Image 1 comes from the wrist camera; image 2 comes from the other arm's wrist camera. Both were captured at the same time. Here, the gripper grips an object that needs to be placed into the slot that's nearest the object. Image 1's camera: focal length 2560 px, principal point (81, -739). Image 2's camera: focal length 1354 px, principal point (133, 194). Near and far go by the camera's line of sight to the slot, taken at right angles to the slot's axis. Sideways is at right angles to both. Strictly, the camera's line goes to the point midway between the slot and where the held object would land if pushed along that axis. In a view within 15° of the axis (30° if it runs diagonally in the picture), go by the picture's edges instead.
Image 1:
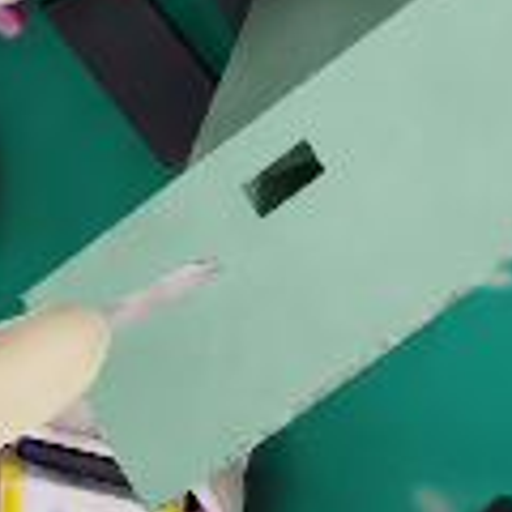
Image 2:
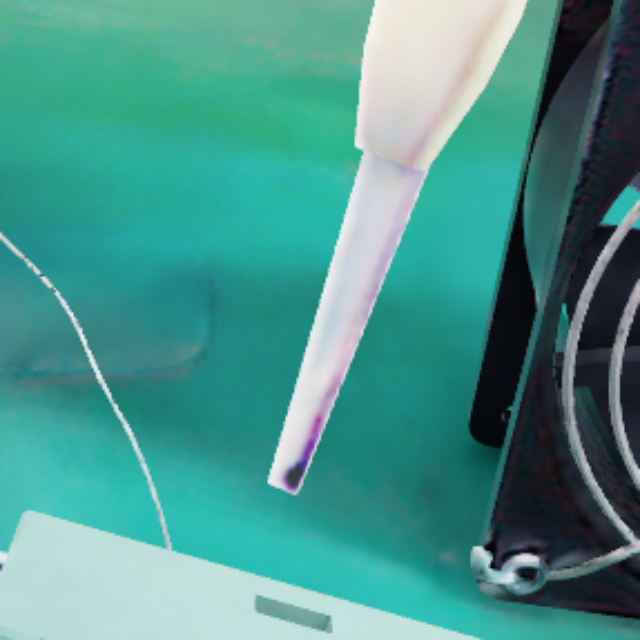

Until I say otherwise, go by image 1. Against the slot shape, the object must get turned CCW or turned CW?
CCW

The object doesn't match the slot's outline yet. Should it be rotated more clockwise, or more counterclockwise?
It should be rotated more counterclockwise.

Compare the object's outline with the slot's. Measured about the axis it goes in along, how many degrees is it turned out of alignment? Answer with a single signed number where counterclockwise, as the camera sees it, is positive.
-16 degrees

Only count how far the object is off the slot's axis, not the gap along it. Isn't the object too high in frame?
No

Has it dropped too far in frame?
Yes

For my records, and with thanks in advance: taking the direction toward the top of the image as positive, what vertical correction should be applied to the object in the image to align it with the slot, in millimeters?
+4 mm

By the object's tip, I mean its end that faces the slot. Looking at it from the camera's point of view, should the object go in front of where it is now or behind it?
front
